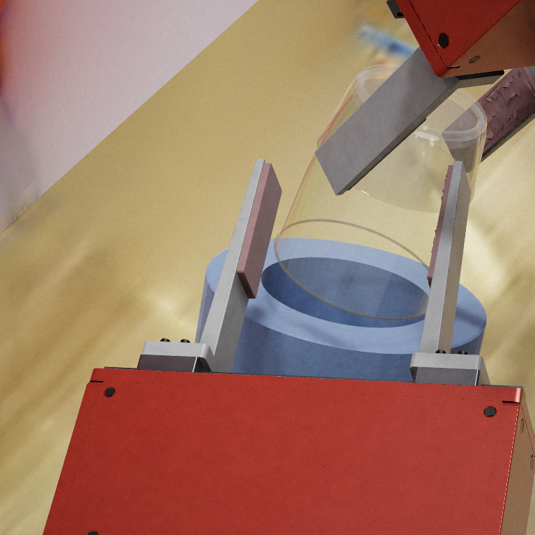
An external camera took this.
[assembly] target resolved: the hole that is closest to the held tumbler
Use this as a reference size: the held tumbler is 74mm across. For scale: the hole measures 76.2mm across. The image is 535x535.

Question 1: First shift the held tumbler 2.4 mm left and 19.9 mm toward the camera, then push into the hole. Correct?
Not yet. That move goes the wrong way. Swing the held tumbler's back end 9 degrees left and 9 degrees away from the camera, pivoting on its leading end. Shift the held tumbler 2.4 mm left and 19.9 mm away from the camera. Then slide it straight in.
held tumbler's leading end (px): (356, 269)
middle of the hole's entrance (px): (346, 291)
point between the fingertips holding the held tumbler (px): (395, 161)
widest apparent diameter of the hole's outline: 173 px
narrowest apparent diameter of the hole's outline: 64 px
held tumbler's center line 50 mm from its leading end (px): (394, 170)
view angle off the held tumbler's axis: 61 degrees
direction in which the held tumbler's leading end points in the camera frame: [-0.29, 0.82, 0.50]
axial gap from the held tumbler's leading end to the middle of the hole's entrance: 18.6 mm
